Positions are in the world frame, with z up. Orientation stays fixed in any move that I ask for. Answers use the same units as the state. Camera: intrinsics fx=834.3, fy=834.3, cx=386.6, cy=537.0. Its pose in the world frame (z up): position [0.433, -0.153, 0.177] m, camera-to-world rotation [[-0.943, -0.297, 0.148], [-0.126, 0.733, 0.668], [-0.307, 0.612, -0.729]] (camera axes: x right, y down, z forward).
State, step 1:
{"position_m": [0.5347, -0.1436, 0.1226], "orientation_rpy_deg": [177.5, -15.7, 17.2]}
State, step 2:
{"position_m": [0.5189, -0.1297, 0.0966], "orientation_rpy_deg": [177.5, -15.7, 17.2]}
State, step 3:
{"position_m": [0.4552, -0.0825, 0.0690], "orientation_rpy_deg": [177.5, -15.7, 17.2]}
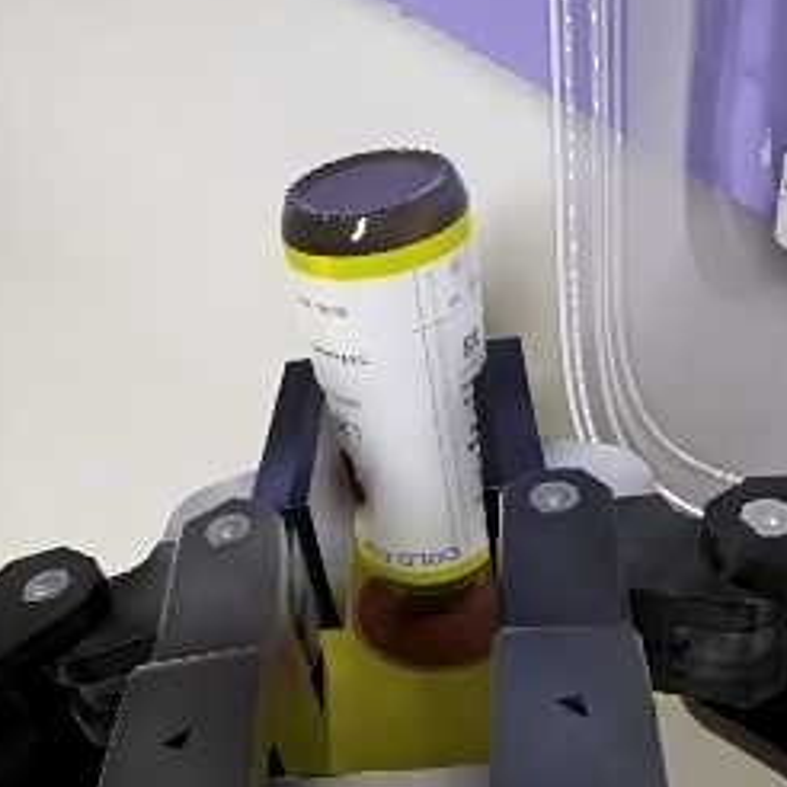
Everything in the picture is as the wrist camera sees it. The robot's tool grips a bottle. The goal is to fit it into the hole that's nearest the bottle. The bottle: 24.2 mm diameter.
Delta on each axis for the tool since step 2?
[-0.0637, 0.0472, -0.0276]

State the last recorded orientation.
[177.5, -15.7, 17.2]
